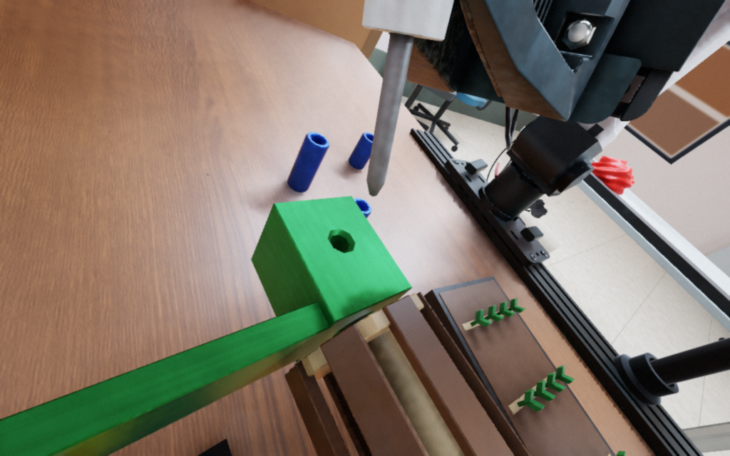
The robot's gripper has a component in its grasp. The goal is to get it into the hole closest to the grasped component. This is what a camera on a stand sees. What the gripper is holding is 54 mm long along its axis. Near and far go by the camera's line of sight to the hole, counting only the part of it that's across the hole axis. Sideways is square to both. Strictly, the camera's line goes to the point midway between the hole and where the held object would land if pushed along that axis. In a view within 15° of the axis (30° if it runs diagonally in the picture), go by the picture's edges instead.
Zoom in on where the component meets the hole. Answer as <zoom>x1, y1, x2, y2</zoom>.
<zoom>230, 50, 550, 370</zoom>
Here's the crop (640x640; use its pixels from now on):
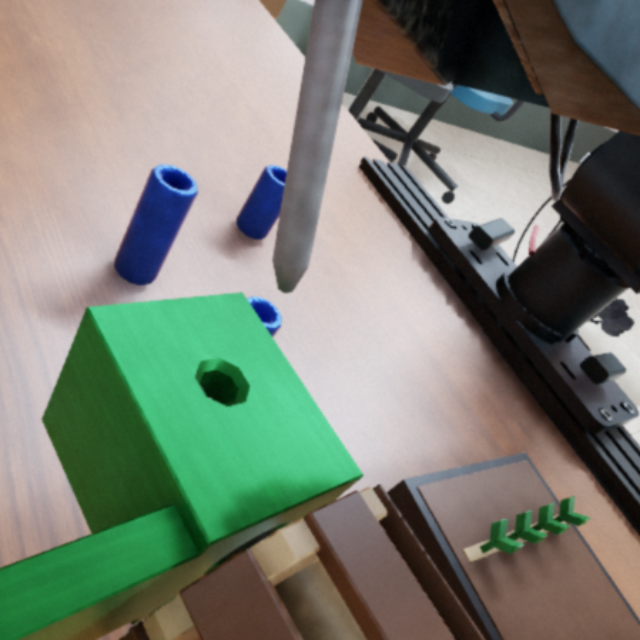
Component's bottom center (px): (285, 291)
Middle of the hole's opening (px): (222, 381)
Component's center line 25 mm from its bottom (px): (328, 56)
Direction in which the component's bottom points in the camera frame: [-0.15, 0.83, 0.54]
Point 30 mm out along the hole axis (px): (338, 218)
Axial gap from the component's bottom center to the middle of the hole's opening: 19 mm

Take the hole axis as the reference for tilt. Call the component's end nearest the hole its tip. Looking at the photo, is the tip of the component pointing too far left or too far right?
It's pointing too far right.

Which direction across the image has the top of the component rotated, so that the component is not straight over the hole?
Left

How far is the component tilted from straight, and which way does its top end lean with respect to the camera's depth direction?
4.9 degrees, top end away from the camera

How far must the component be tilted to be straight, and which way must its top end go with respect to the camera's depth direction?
4.9 degrees, top end toward the camera

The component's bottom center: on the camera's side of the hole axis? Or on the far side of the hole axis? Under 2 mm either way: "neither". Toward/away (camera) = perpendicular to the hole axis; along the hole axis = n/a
neither

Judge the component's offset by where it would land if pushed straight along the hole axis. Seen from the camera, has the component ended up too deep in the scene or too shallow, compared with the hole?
Too shallow
